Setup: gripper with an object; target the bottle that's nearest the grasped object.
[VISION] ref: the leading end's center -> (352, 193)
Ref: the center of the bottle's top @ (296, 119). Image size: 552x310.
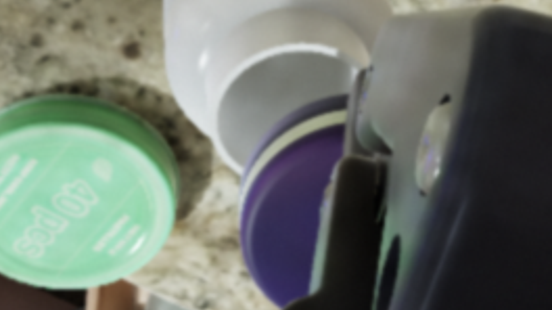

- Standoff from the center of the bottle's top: 22 mm
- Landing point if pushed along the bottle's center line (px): (334, 122)
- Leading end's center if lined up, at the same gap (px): (311, 190)
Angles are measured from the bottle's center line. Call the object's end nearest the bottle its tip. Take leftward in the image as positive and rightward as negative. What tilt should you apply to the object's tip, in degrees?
1.9°
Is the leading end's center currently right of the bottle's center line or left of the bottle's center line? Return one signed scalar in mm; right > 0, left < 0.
7
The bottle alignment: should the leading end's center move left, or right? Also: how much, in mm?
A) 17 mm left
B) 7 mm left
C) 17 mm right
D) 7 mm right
B
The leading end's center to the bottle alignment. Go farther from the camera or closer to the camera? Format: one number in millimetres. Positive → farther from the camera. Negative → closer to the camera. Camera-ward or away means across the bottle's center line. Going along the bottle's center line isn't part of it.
-3
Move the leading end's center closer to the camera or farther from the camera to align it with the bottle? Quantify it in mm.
3 mm closer
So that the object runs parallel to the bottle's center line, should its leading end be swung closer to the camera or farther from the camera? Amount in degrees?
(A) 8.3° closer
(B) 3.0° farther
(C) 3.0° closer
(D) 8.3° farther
A
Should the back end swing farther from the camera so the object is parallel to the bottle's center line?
Yes
